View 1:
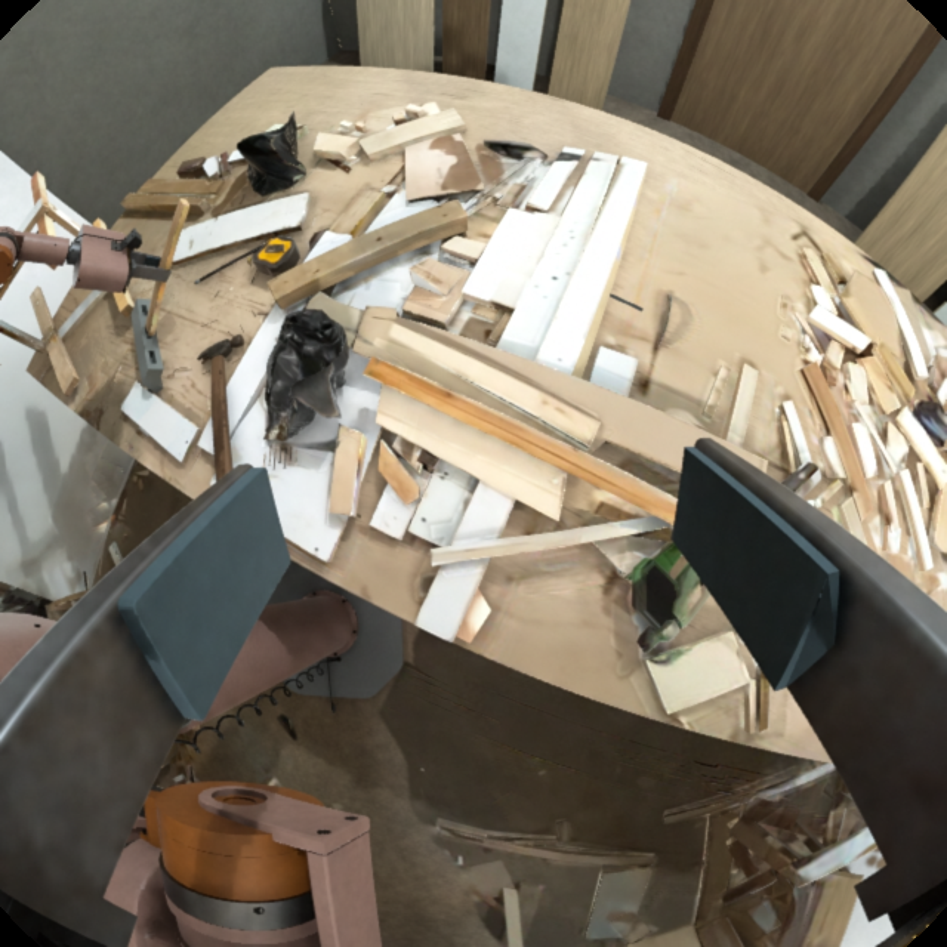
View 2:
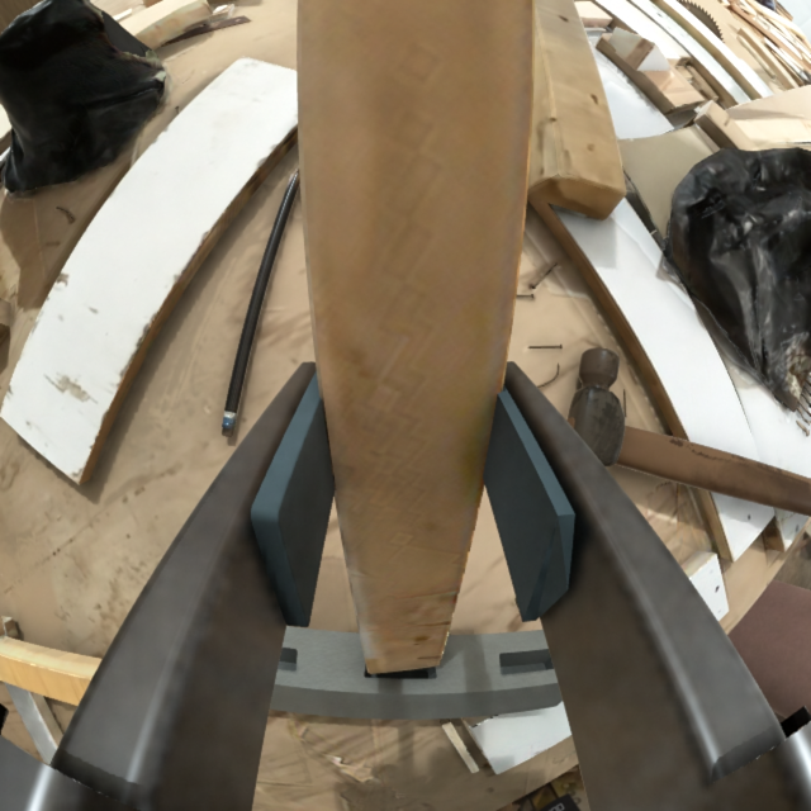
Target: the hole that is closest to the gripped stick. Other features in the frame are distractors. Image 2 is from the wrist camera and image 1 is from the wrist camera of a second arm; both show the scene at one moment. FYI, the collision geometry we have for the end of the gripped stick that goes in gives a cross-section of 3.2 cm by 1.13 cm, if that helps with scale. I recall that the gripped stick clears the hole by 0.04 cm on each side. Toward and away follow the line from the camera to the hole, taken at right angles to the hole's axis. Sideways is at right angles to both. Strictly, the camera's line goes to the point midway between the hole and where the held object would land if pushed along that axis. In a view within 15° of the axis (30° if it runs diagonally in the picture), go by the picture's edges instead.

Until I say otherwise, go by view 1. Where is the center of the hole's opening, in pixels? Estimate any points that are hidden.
(148, 332)

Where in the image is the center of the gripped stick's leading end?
(149, 330)

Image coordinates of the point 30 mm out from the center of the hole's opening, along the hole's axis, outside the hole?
(152, 321)

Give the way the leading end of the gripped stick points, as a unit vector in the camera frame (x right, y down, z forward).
[-0.59, 0.58, 0.57]

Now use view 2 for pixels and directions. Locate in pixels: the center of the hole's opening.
(400, 667)

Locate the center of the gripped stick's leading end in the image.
(402, 659)

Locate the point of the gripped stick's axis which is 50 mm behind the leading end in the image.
(403, 617)

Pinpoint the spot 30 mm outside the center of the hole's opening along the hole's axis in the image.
(407, 638)

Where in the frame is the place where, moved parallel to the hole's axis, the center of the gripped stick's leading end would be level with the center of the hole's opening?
(401, 664)

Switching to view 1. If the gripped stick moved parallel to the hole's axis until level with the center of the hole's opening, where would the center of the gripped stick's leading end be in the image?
(149, 332)

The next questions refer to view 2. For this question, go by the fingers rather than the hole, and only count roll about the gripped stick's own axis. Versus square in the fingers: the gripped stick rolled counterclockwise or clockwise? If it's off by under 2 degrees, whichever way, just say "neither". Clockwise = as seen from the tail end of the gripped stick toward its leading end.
Counterclockwise

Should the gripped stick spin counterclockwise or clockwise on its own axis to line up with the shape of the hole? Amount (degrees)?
Clockwise, 6.5 degrees

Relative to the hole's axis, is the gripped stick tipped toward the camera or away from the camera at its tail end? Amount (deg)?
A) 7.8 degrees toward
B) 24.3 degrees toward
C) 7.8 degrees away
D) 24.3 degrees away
A

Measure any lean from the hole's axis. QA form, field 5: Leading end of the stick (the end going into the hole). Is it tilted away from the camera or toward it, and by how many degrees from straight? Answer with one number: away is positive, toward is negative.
7.8°

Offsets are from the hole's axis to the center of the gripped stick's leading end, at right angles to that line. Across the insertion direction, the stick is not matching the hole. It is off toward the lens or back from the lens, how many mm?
Back from the lens, 1.7 mm.

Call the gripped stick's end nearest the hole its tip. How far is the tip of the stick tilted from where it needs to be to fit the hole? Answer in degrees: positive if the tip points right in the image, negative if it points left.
+3.7°

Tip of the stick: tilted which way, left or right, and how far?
3.7° to the right

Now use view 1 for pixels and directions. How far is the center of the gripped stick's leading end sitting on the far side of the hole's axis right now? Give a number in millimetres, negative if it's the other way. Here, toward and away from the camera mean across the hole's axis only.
0.1
